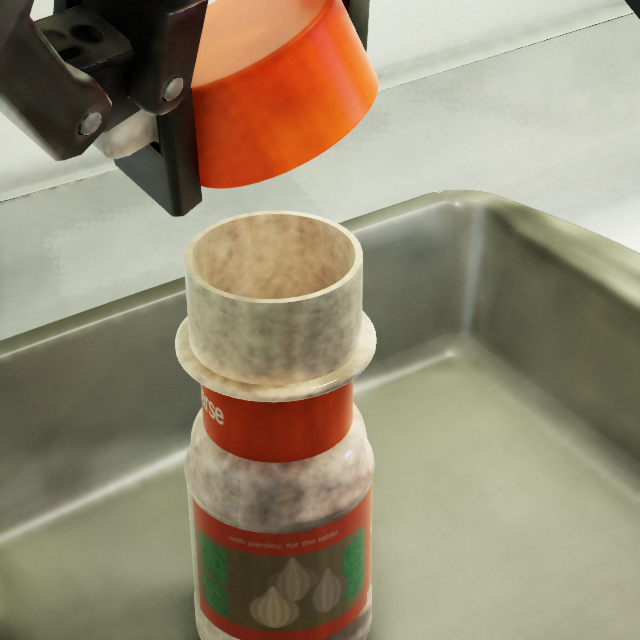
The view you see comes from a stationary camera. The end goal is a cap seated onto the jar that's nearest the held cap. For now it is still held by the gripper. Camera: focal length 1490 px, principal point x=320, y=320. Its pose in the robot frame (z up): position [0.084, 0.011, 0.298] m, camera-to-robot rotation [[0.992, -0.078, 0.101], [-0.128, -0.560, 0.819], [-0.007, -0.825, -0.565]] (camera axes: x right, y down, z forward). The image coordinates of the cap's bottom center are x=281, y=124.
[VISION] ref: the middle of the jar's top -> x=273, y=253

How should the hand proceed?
Swing the cap's top 24 degrees right, pivoting on its bottom. Shift the cap 0.002 m left and 0.001 m farther from the camera. Then guide it straight on.
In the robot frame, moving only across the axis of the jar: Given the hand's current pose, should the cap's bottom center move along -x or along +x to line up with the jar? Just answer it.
-x
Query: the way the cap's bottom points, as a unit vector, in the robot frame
[0.40, -0.05, -0.91]
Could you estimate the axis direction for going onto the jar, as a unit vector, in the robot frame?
[0.00, 0.00, -1.00]
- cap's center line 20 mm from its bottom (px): x=237, y=41
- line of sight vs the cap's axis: 66 degrees
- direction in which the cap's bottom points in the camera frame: [0.41, 0.75, 0.52]
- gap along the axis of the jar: 0.031 m
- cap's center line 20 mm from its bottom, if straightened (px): x=278, y=33
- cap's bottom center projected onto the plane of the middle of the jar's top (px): x=284, y=254
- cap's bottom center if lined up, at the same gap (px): x=269, y=123
